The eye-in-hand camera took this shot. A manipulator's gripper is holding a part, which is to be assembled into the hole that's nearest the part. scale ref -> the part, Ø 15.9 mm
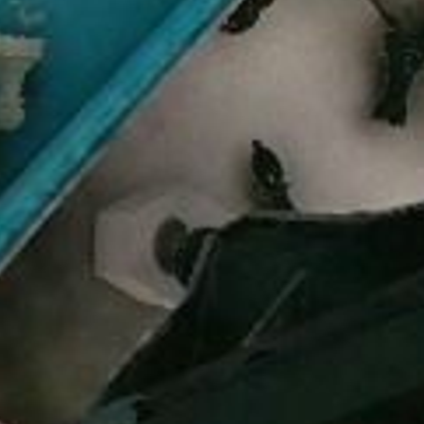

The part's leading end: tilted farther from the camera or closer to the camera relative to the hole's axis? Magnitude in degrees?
Can't tell exactly from this view: somewhere between 33° closer and 1° farther. I'd look again from closer, or from another side.
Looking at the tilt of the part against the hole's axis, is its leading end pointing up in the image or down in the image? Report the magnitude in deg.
Hard to tell from this view: probably between 18° up and 16° down. I'd look again from closer, or from another side.
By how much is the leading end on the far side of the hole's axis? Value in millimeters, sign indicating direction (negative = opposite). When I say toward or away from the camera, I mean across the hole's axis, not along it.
-5
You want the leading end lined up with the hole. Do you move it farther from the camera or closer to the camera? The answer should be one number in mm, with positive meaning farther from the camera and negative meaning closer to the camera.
5
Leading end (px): (202, 260)
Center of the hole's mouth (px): (184, 245)
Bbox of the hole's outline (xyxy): [152, 212, 214, 279]
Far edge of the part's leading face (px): (233, 262)
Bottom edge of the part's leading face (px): (200, 295)
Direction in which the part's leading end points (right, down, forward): [-0.50, 0.04, 0.86]
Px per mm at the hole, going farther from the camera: 3.7
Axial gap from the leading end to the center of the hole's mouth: 23 mm
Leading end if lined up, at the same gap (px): (222, 247)
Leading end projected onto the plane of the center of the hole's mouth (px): (166, 258)
